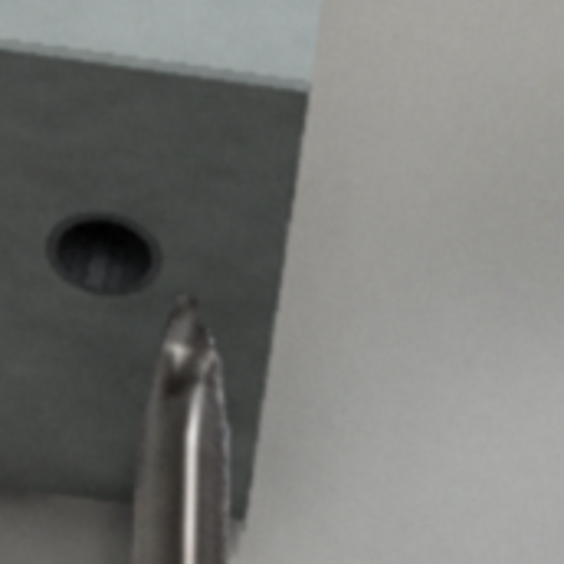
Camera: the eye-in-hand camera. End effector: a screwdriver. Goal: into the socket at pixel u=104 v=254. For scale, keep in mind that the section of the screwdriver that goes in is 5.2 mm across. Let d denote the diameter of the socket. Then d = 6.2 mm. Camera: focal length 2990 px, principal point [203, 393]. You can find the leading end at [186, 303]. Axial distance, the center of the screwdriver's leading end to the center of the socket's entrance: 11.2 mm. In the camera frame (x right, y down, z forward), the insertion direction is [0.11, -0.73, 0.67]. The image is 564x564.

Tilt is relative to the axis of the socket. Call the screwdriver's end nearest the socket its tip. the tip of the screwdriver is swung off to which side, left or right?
left
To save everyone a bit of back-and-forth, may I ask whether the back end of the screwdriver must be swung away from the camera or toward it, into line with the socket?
Away
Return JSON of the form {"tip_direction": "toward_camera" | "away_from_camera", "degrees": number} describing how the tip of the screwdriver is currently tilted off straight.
{"tip_direction": "away_from_camera", "degrees": 5}
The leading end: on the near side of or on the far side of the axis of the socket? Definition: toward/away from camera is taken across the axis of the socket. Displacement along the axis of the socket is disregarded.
Near side
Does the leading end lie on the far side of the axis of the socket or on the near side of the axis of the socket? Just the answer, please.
Near side
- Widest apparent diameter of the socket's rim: 97 px
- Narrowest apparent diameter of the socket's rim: 67 px
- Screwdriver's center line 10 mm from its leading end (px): [184, 420]
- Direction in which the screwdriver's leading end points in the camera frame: [0.01, -0.69, 0.73]
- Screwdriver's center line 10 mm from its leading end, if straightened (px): [166, 427]
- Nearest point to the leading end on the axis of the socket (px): [79, 382]
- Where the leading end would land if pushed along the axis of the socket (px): [206, 174]
